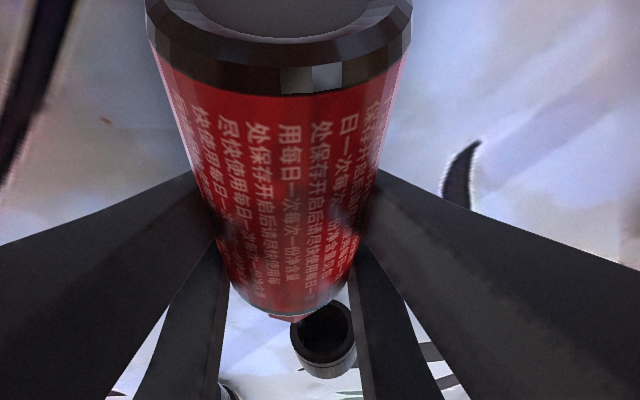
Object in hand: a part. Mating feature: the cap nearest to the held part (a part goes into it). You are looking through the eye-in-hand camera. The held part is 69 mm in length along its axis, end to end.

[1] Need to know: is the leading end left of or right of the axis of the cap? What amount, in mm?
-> 5.4 mm left
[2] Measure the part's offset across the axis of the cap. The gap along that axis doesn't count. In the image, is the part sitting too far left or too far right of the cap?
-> Left
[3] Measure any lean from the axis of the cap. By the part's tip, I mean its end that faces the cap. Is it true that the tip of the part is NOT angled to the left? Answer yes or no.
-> no
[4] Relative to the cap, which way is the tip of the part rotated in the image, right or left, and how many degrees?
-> Left, 7 degrees
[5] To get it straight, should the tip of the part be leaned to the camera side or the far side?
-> Lean it 7° to the camera side.
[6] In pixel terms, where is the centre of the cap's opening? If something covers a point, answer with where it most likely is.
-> (322, 327)
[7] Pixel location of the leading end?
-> (290, 291)
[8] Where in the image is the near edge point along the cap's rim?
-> (330, 352)
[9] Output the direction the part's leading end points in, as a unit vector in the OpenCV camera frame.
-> [-0.05, 0.60, 0.80]
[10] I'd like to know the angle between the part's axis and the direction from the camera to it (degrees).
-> 23
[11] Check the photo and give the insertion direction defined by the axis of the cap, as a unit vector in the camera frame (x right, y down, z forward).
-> [0.11, 0.67, 0.74]
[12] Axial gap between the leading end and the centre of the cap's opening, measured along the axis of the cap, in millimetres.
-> 26.1 mm
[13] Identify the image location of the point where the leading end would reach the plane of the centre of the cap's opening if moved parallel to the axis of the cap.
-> (305, 335)
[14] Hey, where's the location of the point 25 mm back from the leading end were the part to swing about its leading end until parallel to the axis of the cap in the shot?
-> (268, 226)
